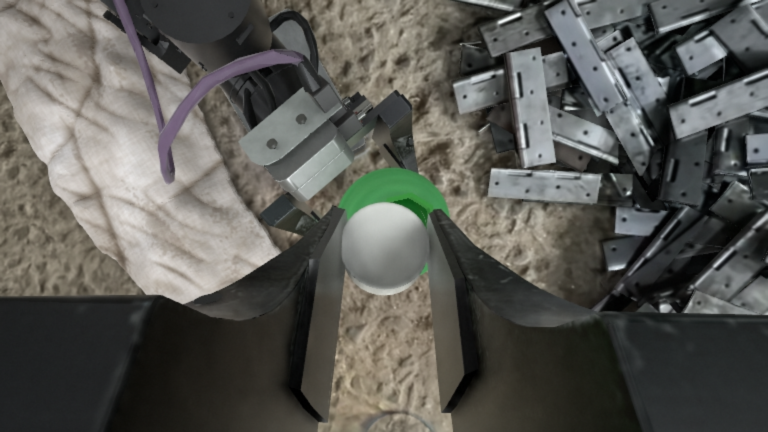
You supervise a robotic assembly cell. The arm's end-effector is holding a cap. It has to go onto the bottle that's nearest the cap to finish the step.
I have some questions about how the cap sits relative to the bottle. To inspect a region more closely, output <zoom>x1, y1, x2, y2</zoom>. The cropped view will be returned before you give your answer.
<zoom>260, 130, 480, 350</zoom>
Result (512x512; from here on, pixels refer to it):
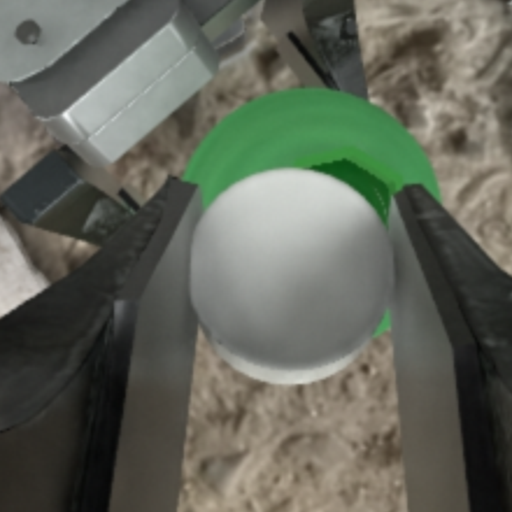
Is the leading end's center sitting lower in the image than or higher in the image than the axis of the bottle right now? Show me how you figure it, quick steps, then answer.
Leading end at (288, 289), bottle at (340, 219)
Gap along the axis ≈ 7.4 mm
Pushed straight on, it lands at (287, 286)
Its miss has a component of 66.8 px toward the bottom of the picture
Scale that way ≈ 6.08 px/mm
Offset = 66.8 / 6.08 = 11.0 mm
Final answer: Lower
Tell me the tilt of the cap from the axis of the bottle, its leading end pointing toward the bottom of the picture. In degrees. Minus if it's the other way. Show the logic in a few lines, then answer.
Leading end at (288, 289)
10 mm back along its center line: (290, 273)
If it were straight, that would be at (290, 293)
The difference has a component of 20.3 px toward the top of the picture
At about 6.83 px/mm, that's 20.3 / 6.83 = 3.0 mm
Its tail end leans asin(3.0 / 10) = 17° that way, so its leading end points toward the bottom of the picture
Final answer: 17
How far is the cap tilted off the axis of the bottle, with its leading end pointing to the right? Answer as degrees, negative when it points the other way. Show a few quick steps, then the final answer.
Leading end at (288, 289)
10 mm back along its center line: (290, 273)
If it were straight, that would be at (290, 293)
The difference has a component of 0.1 px to the left
At about 6.82 px/mm, that's 0.1 / 6.82 = 0.0 mm
Its tail end leans asin(0.0 / 10) = 0° that way
Final answer: 0
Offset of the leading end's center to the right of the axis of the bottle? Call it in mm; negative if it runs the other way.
-8.8
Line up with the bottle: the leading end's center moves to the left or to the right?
Right
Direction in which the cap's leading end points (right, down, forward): [-0.02, 0.32, 0.95]
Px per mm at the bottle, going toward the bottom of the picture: 6.1
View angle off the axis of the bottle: 5°
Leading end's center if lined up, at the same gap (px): (344, 219)
